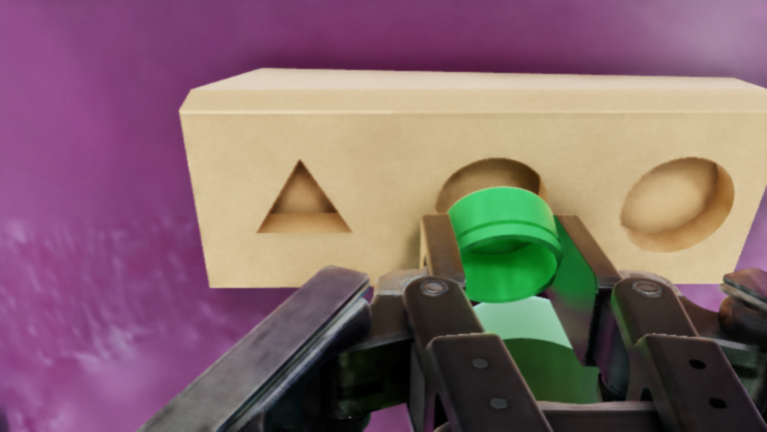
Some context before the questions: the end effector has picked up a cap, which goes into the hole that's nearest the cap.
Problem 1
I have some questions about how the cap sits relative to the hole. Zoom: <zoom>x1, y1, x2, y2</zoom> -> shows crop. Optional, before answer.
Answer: <zoom>390, 100, 580, 290</zoom>
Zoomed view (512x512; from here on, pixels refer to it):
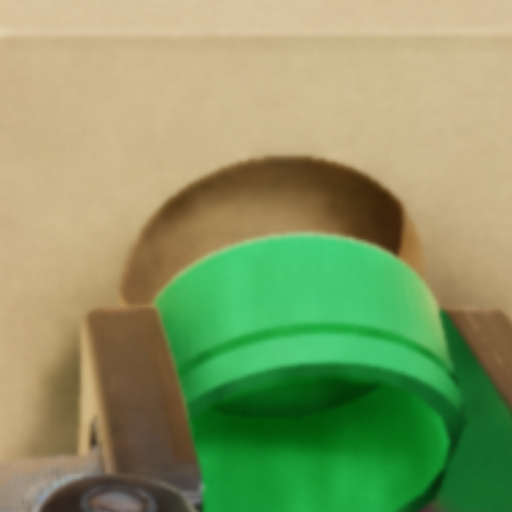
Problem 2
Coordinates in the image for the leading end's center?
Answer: [283, 323]
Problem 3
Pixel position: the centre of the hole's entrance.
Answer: [271, 291]
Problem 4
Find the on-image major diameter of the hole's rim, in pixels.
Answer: 310
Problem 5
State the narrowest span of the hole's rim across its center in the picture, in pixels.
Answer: 253
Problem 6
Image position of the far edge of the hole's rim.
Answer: [307, 407]
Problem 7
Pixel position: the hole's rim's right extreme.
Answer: [422, 246]
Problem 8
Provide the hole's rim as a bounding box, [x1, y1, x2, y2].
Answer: [120, 156, 425, 414]
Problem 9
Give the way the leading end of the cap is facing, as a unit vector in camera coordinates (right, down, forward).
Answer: [-0.01, -0.77, 0.64]
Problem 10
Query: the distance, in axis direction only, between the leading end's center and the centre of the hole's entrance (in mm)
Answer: 5.9
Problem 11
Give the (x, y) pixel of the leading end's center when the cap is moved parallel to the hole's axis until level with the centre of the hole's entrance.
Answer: [273, 291]
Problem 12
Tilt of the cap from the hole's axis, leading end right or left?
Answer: Right
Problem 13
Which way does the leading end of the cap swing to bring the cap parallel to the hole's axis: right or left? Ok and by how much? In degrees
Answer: 6° left
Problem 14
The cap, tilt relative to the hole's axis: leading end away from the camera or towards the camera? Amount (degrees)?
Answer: 16° towards
